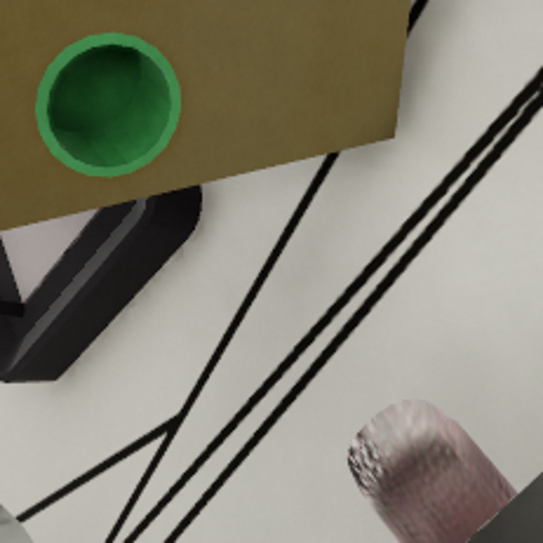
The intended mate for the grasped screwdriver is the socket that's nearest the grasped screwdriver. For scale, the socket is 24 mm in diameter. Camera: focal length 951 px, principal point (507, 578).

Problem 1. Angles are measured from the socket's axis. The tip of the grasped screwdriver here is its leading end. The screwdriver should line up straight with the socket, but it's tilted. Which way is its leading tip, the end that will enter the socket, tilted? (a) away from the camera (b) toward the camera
b
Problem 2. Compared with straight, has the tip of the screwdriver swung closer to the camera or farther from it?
closer
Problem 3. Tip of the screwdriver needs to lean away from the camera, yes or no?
Yes
